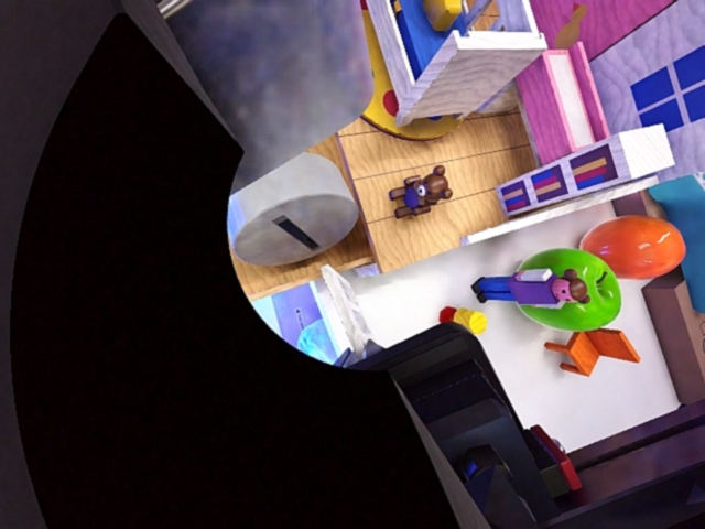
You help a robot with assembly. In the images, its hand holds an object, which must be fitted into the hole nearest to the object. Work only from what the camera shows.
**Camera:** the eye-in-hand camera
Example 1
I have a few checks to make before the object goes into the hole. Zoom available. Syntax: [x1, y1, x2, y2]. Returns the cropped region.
[220, 170, 440, 390]
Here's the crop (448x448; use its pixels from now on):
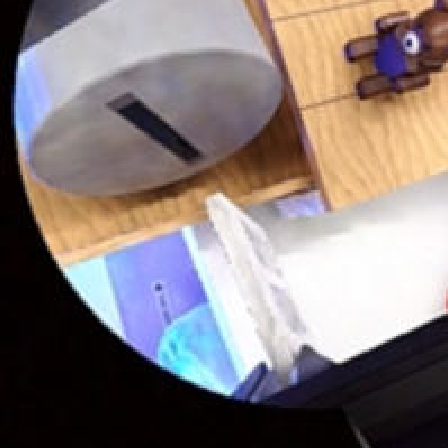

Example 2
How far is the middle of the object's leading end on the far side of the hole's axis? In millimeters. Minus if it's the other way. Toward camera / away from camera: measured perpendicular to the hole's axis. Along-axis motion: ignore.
17.6

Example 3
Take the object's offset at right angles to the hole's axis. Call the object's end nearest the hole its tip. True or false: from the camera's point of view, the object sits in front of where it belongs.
False

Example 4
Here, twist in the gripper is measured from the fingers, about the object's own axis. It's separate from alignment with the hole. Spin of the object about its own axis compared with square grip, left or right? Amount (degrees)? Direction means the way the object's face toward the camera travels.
0°

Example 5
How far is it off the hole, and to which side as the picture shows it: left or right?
10.5 mm to the right

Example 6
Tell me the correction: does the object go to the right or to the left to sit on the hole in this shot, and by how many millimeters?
To the left, 10.5 millimeters

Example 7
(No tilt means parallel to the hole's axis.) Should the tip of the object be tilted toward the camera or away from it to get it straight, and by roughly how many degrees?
Toward the camera, 6°

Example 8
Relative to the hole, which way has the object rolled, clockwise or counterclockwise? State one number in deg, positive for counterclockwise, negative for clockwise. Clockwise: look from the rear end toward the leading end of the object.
0

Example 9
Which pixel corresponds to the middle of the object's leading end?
(237, 216)

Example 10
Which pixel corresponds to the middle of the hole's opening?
(165, 135)

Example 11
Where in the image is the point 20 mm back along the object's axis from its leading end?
(262, 275)

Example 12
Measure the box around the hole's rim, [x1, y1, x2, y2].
[116, 100, 201, 161]

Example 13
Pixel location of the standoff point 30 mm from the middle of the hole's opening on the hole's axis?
(202, 229)

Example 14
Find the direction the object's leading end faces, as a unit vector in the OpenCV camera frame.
[-0.40, -0.83, 0.38]

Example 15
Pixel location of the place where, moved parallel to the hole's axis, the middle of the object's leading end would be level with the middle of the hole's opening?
(207, 146)

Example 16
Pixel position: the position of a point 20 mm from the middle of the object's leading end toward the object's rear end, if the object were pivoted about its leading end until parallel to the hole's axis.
(262, 277)
